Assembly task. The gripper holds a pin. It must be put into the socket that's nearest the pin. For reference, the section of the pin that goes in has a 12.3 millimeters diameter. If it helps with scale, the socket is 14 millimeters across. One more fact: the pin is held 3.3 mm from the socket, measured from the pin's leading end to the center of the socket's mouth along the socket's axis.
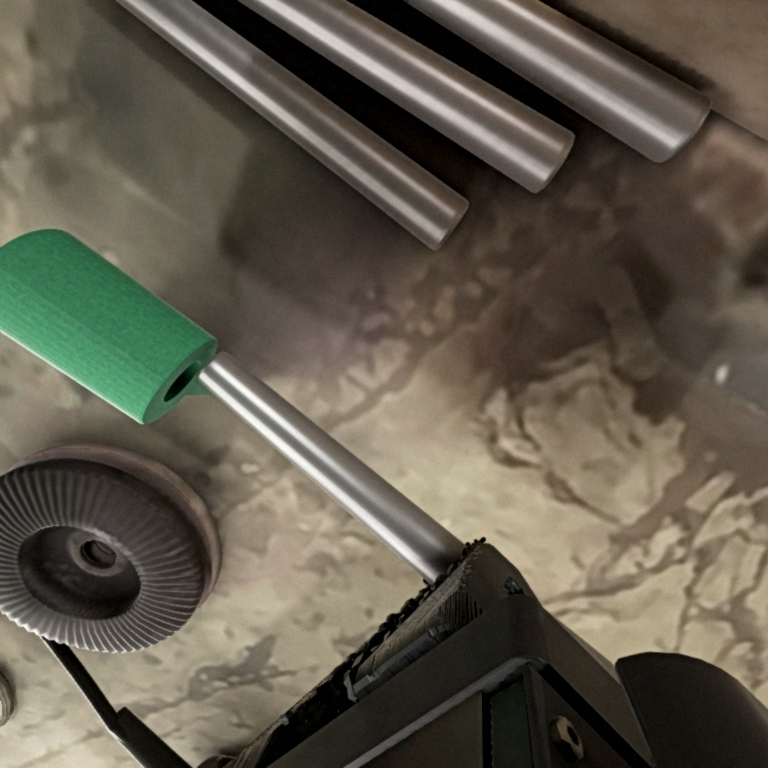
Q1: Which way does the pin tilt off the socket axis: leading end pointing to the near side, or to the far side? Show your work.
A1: Leading end at [210, 364]
50 mm back along its center line: [349, 481]
If it were straight, that would be at [357, 468]
The difference has a component of 1.4 px to the near side
At about 0.82 px/mm, that's 1.4 / 0.82 = 1.7 mm
Its tail end leans asin(1.7 / 50) = 2° that way, so its leading end points to the far side
=> Far side
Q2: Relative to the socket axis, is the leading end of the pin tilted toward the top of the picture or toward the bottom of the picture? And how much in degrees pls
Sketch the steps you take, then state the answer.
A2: Leading end at [210, 364]
50 mm back along its center line: [349, 481]
If it were straight, that would be at [357, 468]
The difference has a component of 15.2 px toward the bottom of the picture
At about 3.57 px/mm, that's 15.2 / 3.57 = 4.3 mm
Its tail end leans asin(4.3 / 50) = 5° that way, so its leading end points toward the top of the picture
=> 5° up
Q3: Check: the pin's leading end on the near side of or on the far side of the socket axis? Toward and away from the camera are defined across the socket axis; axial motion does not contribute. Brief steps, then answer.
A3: Leading end at [210, 364], socket at [182, 381]
Gap along the axis ≈ 3.3 mm
Pushed straight in, it lands at [199, 356]
Its miss has a component of 3.1 px to the near side
Scale that way ≈ 0.89 px/mm
Offset = 3.1 / 0.89 = 3.5 mm
=> Near side
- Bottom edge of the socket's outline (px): [165, 402]
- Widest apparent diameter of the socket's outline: 54 px
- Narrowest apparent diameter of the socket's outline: 12 px
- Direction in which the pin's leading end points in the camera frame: [-0.74, -0.66, -0.11]
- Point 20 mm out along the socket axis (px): [244, 423]
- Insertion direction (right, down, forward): [-0.78, -0.60, -0.16]
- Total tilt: 5°
